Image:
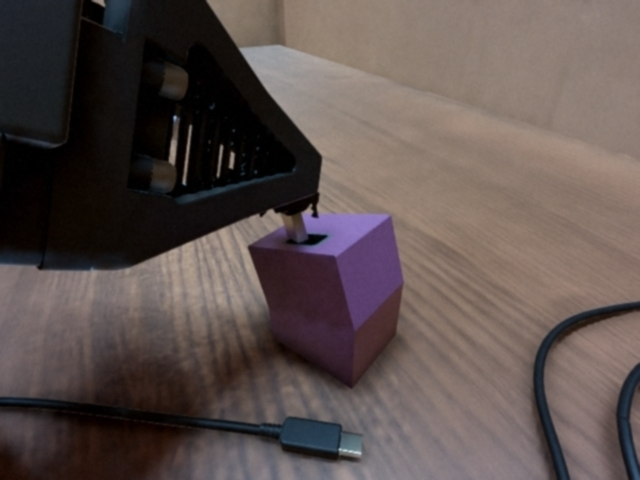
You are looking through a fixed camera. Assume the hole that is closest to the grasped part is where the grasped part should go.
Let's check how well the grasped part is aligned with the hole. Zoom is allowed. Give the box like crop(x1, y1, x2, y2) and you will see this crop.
crop(240, 200, 340, 300)
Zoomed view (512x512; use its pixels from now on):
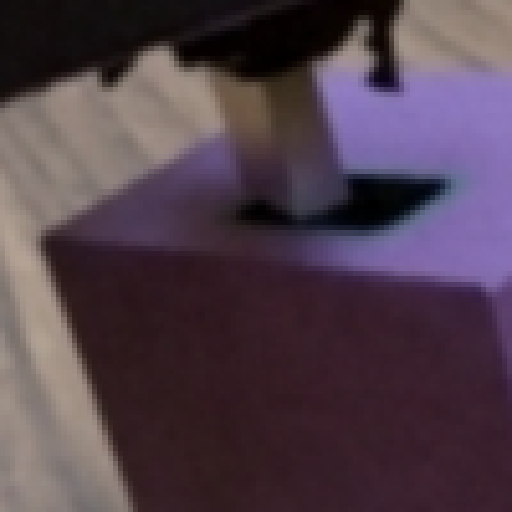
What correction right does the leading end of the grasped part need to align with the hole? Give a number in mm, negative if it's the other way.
3.2
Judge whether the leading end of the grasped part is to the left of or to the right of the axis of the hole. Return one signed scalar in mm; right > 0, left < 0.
-3.2
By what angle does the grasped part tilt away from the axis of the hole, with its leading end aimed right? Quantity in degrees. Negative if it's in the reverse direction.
0
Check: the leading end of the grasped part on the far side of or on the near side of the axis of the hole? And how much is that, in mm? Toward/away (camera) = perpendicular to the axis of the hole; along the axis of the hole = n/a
Far side, 0.7 mm
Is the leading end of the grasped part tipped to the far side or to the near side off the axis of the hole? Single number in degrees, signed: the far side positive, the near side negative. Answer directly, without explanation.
0
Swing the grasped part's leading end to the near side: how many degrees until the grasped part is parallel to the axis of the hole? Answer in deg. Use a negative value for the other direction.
0
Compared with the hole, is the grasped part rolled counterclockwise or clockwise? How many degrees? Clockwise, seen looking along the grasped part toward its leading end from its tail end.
Clockwise, 22°
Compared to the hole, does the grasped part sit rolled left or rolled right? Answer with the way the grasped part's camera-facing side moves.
Left
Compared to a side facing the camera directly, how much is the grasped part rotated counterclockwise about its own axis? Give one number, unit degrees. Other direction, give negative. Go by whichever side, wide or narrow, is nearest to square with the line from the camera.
18
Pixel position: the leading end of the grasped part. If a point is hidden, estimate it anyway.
(295, 192)
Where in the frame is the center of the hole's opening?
(340, 200)
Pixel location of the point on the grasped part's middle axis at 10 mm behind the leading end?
(260, 72)
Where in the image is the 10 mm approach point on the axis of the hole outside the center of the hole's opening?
(306, 80)
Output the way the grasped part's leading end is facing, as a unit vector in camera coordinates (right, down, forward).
[0.25, 0.91, 0.34]
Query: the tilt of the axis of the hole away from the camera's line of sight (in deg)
70°
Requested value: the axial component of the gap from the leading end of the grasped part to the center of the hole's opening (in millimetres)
1.4 mm
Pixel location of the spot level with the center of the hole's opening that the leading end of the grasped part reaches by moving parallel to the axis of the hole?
(300, 208)
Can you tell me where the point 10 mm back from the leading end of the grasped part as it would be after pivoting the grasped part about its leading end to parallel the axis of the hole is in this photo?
(260, 72)
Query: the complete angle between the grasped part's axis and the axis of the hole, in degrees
0°
